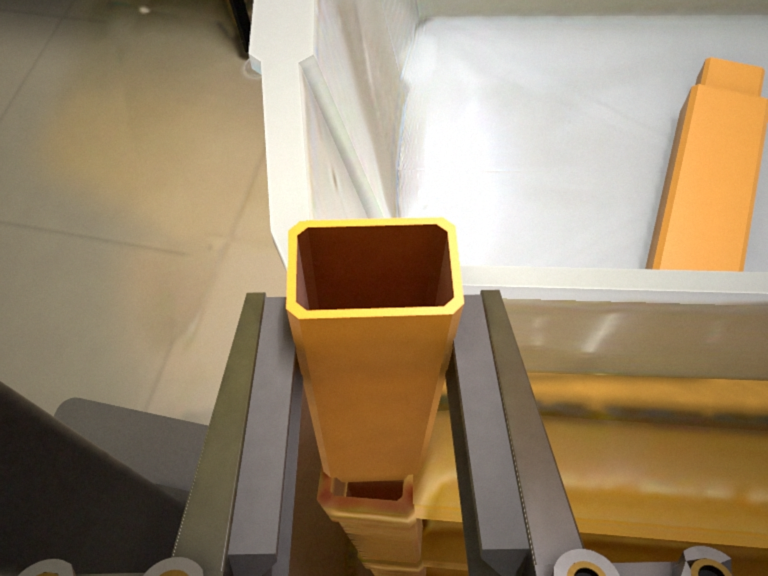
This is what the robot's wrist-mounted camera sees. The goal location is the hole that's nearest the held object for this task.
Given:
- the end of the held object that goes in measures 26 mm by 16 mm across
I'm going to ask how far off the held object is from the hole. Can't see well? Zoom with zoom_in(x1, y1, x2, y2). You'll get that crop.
zoom_in(280, 370, 460, 550)
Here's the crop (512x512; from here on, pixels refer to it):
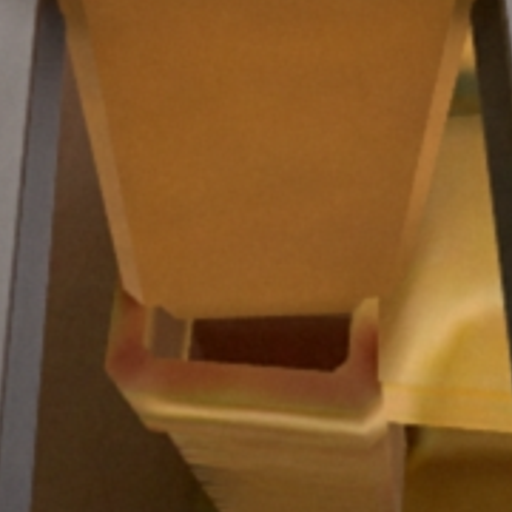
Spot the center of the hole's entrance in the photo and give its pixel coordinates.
[250, 299]
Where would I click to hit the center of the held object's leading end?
[262, 253]
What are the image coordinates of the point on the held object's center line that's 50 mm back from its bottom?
[263, 129]
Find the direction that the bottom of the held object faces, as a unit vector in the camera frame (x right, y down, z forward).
[-0.02, 0.48, 0.88]
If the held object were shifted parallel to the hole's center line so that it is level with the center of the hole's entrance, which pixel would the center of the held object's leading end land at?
[266, 266]
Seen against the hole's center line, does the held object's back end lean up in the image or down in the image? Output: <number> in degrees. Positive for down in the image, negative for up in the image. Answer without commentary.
0
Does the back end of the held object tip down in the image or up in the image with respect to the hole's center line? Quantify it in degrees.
0 degrees
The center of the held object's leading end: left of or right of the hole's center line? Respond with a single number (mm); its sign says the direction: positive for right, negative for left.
2
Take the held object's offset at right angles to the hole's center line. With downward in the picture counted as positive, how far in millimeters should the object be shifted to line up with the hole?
+4 mm
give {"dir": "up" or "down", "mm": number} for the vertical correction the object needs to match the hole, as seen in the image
{"dir": "down", "mm": 4}
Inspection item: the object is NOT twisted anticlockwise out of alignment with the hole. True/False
False
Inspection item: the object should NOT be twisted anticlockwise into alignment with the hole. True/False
True
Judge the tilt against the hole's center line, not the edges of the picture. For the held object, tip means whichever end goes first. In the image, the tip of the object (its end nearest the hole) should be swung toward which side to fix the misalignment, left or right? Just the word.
right
